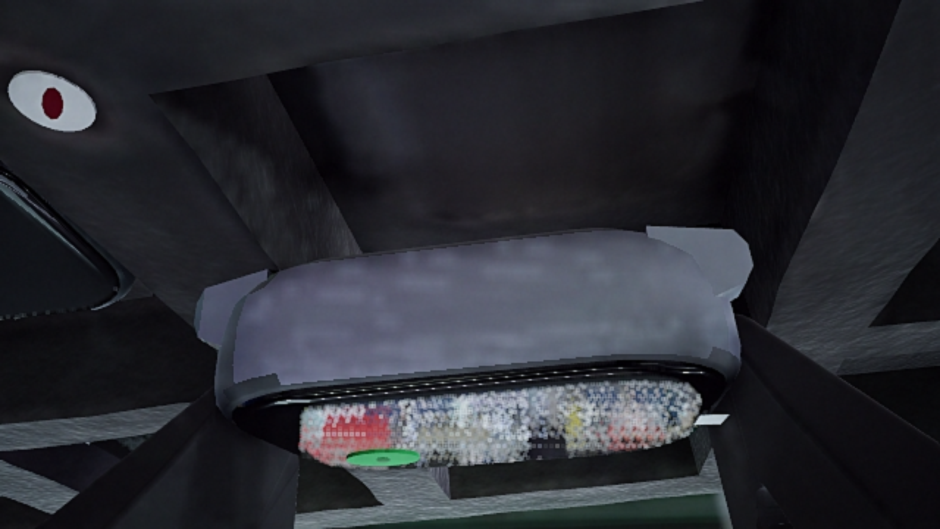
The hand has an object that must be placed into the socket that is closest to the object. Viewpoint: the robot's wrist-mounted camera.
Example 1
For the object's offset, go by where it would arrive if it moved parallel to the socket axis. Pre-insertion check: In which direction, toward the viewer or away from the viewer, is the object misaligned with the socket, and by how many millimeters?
Toward the viewer, 1.0 mm
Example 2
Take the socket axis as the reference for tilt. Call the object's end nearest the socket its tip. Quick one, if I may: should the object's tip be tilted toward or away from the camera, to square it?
Away
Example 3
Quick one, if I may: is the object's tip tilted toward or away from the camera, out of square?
Toward
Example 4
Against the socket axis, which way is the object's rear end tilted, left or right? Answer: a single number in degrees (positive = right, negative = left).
-1
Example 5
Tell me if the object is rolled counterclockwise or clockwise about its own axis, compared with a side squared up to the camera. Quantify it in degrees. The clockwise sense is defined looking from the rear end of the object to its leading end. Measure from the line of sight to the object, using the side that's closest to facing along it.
7 degrees counterclockwise
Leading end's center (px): (478, 299)
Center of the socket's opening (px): (541, 252)
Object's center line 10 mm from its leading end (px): (483, 392)
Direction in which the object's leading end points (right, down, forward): [-0.04, -0.90, 0.44]
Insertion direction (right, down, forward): [-0.05, -0.83, 0.56]
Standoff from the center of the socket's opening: 6.0 mm
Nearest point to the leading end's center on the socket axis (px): (547, 298)
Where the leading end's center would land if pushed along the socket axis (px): (475, 253)
